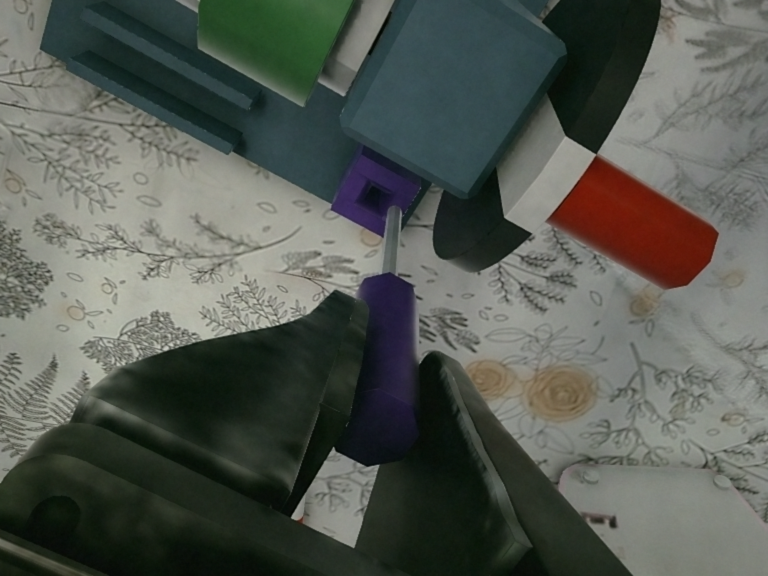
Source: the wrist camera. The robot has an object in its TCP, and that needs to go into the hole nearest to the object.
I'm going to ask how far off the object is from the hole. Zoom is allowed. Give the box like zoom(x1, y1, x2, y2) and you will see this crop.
zoom(330, 140, 480, 290)
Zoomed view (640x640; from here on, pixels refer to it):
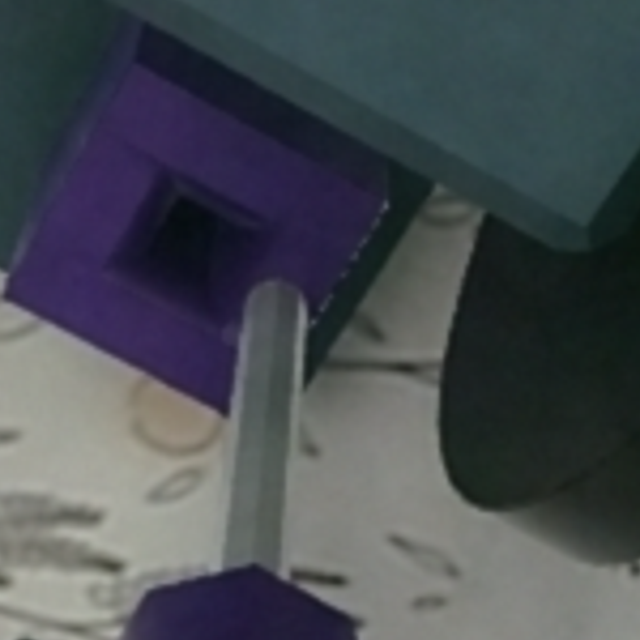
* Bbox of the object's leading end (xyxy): [249, 275, 303, 327]
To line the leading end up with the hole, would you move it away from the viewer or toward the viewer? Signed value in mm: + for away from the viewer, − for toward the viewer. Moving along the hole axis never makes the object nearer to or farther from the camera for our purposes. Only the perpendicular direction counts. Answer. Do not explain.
-1.5
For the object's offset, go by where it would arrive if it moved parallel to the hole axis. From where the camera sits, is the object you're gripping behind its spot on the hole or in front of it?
Behind
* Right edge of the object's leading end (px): (303, 305)
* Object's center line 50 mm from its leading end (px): (256, 494)
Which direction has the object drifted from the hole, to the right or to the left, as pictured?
It has drifted to the right.
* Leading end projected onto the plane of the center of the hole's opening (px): (278, 279)
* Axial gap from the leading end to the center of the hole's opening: 5.0 mm
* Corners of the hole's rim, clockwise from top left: (166, 170), (276, 230), (216, 330), (107, 272)
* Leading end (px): (276, 301)
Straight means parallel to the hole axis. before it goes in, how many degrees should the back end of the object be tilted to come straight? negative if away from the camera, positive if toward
-7°
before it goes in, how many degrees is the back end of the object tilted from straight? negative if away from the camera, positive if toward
+7°
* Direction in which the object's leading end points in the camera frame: [0.04, -0.39, 0.92]
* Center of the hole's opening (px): (191, 251)
